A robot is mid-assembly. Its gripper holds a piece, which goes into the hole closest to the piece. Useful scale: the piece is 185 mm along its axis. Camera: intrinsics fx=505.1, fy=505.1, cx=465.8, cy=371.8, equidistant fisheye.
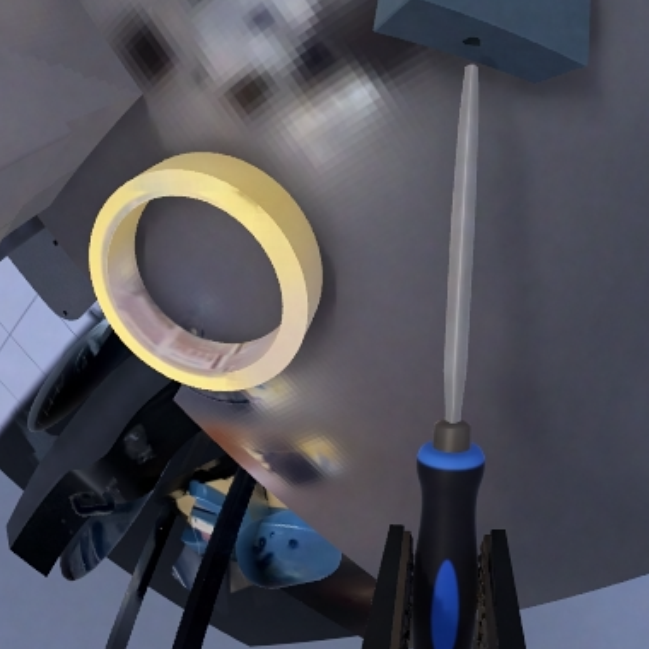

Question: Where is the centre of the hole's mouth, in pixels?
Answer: [474, 42]
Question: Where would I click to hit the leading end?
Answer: [471, 66]
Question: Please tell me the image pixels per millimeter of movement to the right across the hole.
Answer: 3.9
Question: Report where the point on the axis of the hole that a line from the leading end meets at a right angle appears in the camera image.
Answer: [471, 63]
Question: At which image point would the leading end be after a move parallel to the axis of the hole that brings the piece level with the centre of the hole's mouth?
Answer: [473, 45]
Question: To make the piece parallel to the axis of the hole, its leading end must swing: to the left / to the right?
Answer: right
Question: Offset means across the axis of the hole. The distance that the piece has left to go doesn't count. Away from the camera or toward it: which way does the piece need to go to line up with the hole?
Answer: toward
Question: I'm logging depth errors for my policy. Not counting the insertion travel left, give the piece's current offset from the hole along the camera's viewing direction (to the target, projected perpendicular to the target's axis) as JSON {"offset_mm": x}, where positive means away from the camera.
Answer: {"offset_mm": 2.0}
